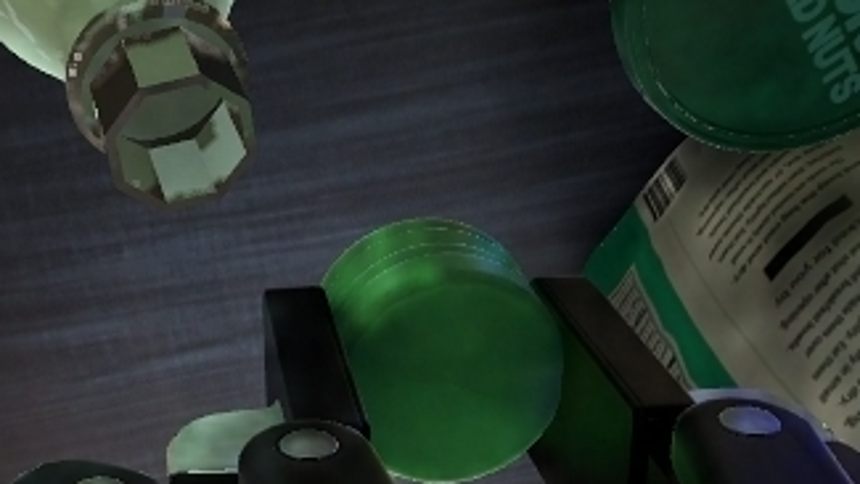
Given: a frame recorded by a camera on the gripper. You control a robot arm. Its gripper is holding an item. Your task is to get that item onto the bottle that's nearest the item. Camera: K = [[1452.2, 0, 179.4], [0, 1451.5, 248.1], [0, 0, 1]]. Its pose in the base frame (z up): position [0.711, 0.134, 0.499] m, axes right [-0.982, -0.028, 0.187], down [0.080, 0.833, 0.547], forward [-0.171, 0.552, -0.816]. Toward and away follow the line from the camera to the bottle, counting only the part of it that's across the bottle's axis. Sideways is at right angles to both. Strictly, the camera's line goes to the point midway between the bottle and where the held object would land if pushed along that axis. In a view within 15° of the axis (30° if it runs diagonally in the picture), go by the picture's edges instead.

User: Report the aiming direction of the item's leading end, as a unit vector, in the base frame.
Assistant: [-0.13, 0.22, -0.97]

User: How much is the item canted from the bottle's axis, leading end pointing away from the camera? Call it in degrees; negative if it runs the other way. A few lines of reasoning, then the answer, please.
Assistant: If it were straight, the item would be seen about 41° from end-on
It's seen about 26° from end-on
Its tail end leans 41 - 26 = 15° closer to the camera, so its leading end points farther from the camera
So: 15

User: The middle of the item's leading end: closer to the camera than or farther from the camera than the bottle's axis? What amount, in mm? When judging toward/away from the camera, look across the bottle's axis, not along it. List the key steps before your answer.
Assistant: Leading end at (416, 316), bottle at (181, 145)
Gap along the axis ≈ 30.8 mm
Pushed straight on, it lands at (343, 183)
Its miss has a component of 103.6 px farther from the camera
Scale that way ≈ 6.3 px/mm
Offset = 103.6 / 6.3 = 16.4 mm
So: farther, 16.4 mm

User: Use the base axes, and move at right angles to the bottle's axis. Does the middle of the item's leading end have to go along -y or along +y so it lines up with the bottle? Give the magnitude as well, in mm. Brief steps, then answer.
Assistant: Move right ≈ -17.3 mm, along [-0.91, -0.42, 0.00]
Move farther from the camera ≈ -16.4 mm, along [-0.42, 0.91, 0.00]
y: -17.3 × -0.42 + -16.4 × 0.91 = -7.7 mm
So: -y, 7.7 mm

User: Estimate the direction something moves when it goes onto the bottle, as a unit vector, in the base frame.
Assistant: [0.00, 0.00, -1.00]

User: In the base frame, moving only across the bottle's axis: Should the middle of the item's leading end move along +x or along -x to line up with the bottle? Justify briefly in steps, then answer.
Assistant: Move right ≈ -17.3 mm, along [-0.91, -0.42, 0.00]
Move farther from the camera ≈ -16.4 mm, along [-0.42, 0.91, 0.00]
x: -17.3 × -0.91 + -16.4 × -0.42 = 22.6 mm
So: +x

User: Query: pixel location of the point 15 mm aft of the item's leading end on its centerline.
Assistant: (445, 371)

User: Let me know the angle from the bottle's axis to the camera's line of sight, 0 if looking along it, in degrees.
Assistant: 31°

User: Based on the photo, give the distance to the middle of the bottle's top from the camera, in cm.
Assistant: 18.9 cm

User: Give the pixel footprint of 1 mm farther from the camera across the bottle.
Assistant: 6.6

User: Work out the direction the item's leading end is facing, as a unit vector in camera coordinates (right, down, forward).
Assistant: [-0.06, -0.35, 0.93]
